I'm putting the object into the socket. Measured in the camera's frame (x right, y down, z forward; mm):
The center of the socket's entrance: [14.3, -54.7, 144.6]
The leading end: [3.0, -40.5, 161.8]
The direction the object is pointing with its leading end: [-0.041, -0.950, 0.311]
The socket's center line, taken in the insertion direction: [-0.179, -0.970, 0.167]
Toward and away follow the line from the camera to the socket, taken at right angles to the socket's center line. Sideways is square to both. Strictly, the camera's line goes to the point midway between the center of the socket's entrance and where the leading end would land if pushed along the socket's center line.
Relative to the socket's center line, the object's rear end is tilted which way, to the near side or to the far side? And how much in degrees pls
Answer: near side, 10°
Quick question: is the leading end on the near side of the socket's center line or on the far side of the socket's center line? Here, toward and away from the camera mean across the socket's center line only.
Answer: far side
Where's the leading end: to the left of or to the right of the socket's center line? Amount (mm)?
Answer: left, 16 mm
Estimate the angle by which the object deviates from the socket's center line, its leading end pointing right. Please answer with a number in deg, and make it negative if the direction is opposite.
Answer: +6
